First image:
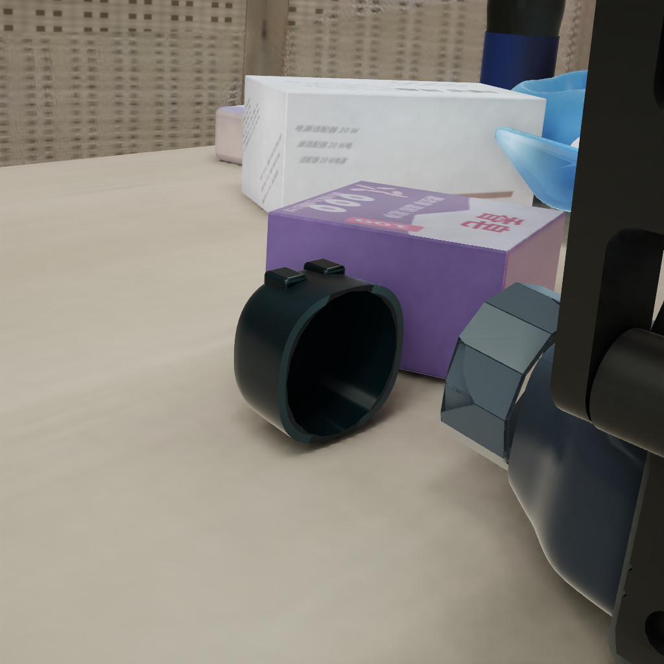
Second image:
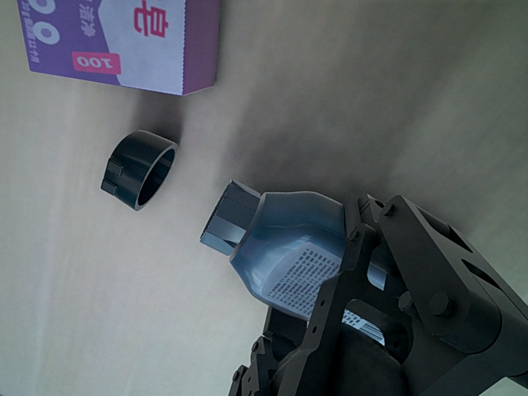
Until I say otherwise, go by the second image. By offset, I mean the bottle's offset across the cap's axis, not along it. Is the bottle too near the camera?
Yes
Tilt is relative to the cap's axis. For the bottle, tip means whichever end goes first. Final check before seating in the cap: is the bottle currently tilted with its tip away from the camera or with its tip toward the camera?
It is tilted with its tip 5° toward the camera.
